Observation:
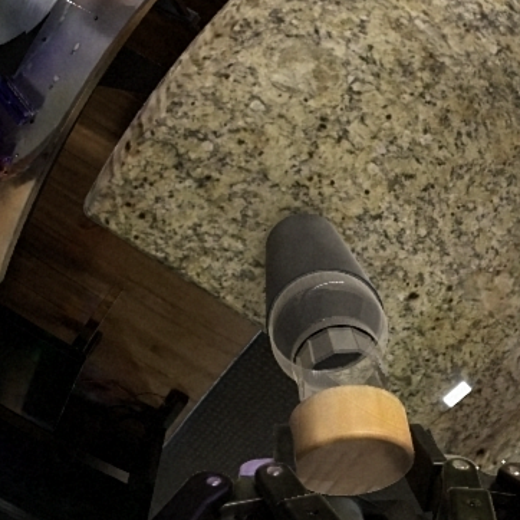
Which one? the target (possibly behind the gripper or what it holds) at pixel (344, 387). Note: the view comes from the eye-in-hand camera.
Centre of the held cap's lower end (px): [347, 422]
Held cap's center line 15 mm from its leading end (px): [350, 452]
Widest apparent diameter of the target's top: 91 px
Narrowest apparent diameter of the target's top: 72 px
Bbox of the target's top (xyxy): [299, 348, 389, 422]
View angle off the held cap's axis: 55.2°
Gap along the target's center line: 23.8 mm
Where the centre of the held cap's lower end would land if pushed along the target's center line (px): [338, 388]
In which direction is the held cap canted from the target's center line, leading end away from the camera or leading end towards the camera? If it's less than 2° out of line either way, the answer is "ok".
Towards
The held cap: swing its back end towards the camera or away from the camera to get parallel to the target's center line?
Towards
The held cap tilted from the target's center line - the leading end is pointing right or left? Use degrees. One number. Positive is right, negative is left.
5.7
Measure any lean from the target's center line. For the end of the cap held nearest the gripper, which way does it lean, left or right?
left
